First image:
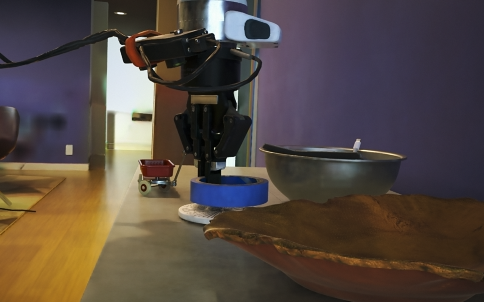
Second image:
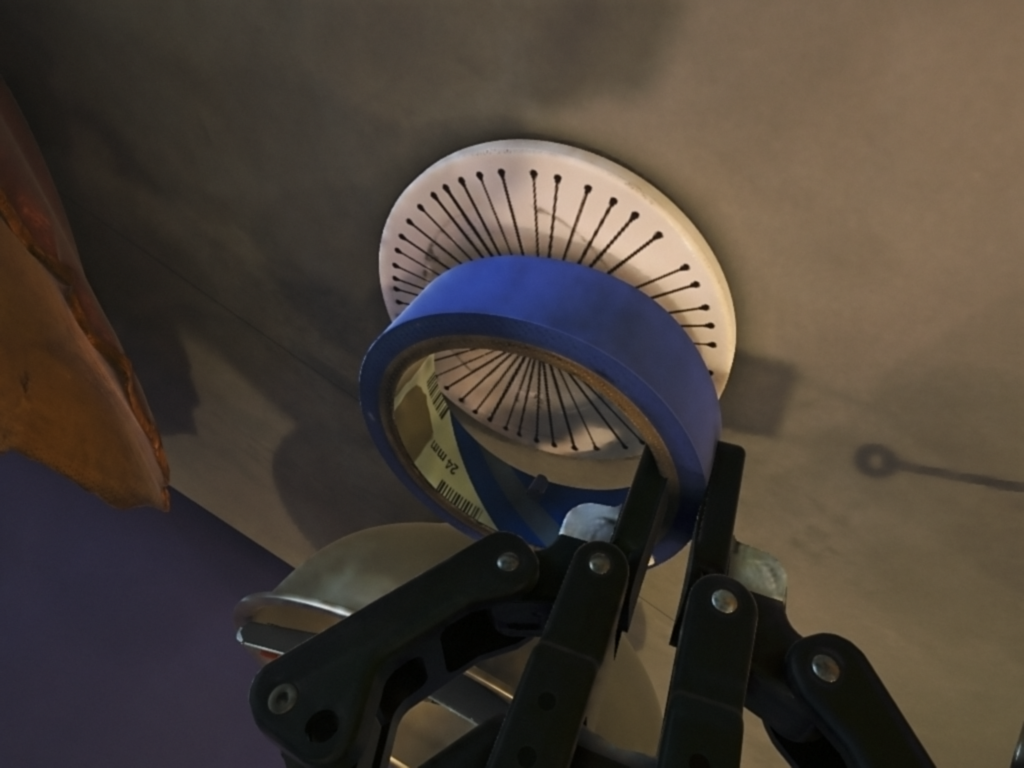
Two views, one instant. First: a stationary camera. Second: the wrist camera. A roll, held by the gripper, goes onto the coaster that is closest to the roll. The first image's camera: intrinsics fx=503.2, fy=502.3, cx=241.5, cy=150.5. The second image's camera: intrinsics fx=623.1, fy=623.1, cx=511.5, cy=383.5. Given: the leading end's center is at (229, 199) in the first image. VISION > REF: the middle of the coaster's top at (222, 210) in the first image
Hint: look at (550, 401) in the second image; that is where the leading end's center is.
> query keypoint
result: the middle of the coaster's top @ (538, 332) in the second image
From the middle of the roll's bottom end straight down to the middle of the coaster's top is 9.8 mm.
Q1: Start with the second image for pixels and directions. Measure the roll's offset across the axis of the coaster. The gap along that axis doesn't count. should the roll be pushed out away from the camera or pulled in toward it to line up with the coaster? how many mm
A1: pulled in toward the camera, 11.6 mm

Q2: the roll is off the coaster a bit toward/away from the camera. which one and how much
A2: away, 11.6 mm

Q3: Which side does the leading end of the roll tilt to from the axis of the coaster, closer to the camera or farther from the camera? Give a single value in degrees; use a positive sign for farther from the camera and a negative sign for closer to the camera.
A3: 2

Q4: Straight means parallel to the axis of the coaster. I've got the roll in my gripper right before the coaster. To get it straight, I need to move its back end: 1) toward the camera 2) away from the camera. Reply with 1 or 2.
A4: 2
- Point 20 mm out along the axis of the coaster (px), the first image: (223, 193)
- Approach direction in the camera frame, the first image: [-0.04, 1.00, 0.08]
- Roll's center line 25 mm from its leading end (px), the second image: (517, 464)
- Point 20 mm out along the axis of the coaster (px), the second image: (509, 378)
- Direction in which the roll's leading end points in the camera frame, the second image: [0.38, -0.63, 0.67]
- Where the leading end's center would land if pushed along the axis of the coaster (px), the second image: (562, 379)
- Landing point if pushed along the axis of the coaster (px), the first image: (228, 207)

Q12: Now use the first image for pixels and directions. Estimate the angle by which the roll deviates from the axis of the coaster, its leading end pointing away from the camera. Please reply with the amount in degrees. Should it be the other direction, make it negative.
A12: 0
